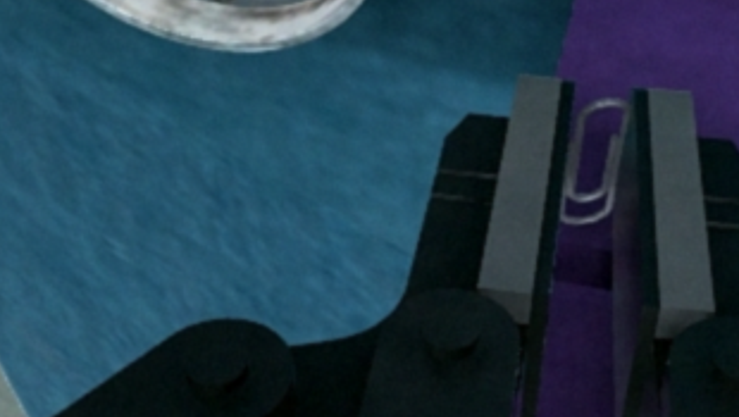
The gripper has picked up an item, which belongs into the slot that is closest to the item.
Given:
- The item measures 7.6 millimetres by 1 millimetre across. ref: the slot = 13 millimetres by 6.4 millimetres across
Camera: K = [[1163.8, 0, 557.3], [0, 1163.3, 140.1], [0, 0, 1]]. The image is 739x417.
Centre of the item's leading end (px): (582, 222)
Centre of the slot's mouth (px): (594, 267)
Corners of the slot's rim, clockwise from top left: (550, 239), (646, 256), (640, 296), (541, 278)
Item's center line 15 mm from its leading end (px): (592, 164)
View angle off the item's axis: 29°
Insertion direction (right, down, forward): [-0.06, 0.68, 0.73]
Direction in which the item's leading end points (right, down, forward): [-0.06, 0.54, 0.84]

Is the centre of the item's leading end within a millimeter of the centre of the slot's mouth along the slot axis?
Yes
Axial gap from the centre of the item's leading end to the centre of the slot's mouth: 1 mm
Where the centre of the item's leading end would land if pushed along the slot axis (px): (582, 226)

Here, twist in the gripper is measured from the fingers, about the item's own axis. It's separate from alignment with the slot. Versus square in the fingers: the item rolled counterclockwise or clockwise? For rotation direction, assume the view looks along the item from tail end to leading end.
Counterclockwise

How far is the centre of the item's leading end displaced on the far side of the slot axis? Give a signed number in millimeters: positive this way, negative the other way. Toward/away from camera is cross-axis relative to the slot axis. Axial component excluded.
7

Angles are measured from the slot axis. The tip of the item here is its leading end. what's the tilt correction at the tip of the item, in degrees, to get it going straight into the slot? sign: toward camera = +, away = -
+10°

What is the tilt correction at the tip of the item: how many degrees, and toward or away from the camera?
10° toward the camera

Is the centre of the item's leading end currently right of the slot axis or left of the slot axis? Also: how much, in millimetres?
2 mm left

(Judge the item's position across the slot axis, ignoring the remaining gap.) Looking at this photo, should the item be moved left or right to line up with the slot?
It should be moved right.

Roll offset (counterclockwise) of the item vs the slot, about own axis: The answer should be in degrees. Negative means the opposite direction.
20

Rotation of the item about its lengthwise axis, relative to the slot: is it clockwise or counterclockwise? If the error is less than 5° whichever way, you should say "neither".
Counterclockwise
